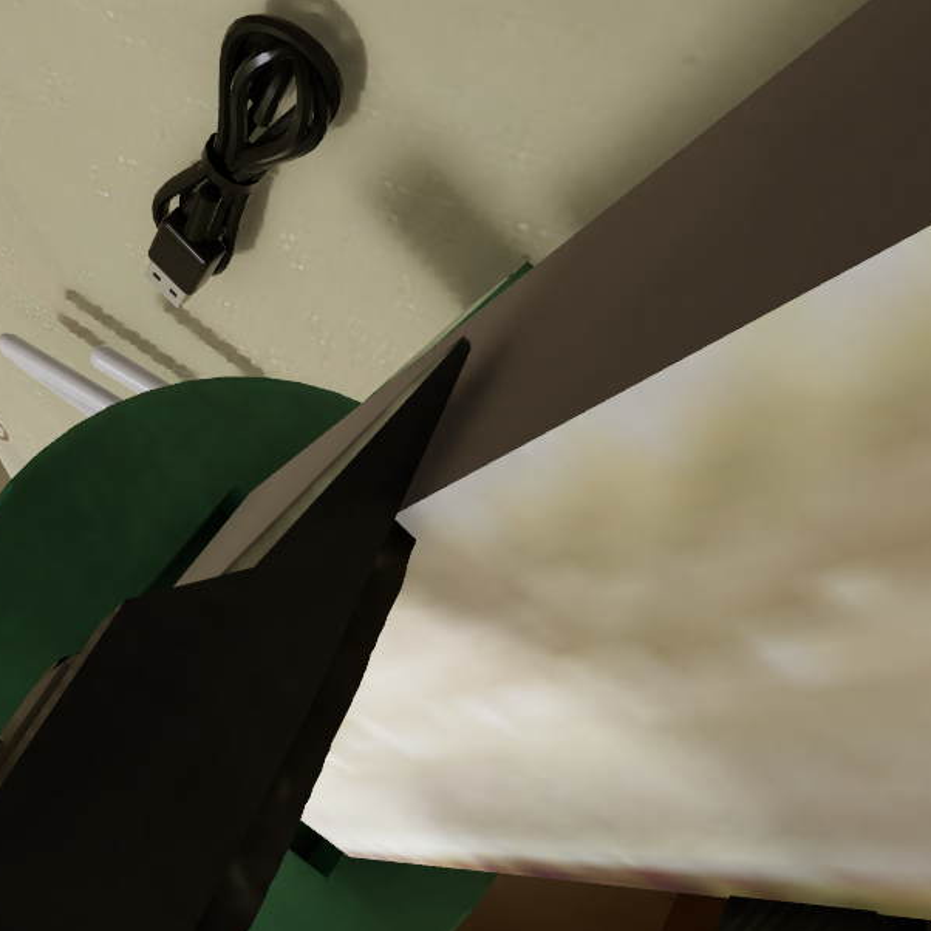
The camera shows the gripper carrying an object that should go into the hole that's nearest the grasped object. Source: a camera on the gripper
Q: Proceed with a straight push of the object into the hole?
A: Yes. It's lined up and straight, so guide it straight in.
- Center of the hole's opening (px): x=280, y=676
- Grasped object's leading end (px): x=299, y=670
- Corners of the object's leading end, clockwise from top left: x=250, y=491, x=463, y=669, x=349, y=856, x=104, y=671
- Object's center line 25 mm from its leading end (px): x=362, y=650
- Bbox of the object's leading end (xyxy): [104, 491, 463, 856]
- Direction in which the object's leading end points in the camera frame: [-0.48, 0.26, 0.84]
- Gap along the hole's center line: 9 mm
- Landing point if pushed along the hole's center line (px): x=279, y=675
